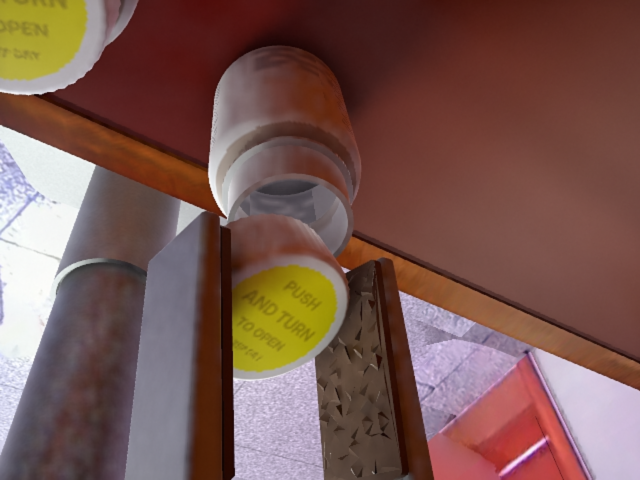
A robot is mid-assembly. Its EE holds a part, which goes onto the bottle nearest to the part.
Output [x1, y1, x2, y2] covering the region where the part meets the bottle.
[80, 90, 410, 420]
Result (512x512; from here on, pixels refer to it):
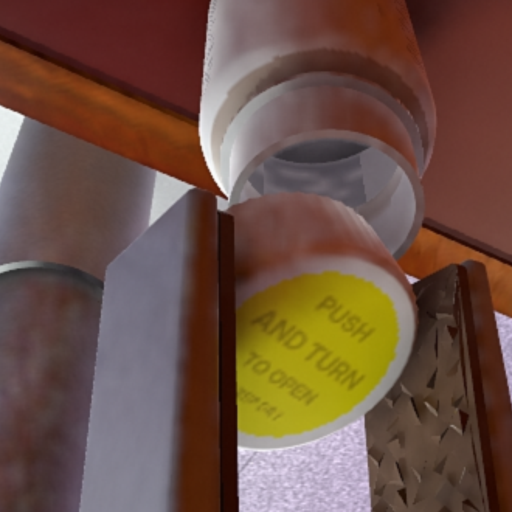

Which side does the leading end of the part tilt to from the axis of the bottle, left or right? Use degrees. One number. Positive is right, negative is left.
-17

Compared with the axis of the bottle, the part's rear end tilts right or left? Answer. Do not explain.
Right

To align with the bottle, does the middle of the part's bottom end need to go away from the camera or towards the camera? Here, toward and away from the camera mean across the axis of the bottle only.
Towards

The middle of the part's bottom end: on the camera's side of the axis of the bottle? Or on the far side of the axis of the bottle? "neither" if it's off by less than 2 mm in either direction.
Far side

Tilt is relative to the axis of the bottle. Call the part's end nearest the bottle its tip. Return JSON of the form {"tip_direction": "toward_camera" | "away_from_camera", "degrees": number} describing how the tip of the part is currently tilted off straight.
{"tip_direction": "away_from_camera", "degrees": 3}

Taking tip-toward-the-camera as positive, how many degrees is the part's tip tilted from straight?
-3 degrees

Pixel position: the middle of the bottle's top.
(327, 213)

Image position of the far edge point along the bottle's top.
(330, 287)

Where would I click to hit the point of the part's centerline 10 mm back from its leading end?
(292, 336)

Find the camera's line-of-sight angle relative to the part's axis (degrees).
41 deg

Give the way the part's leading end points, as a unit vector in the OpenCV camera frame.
[-0.38, -0.53, 0.75]

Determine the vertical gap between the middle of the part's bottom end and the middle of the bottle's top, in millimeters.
10.0 mm

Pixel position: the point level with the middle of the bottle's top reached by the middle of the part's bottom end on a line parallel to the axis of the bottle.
(270, 255)
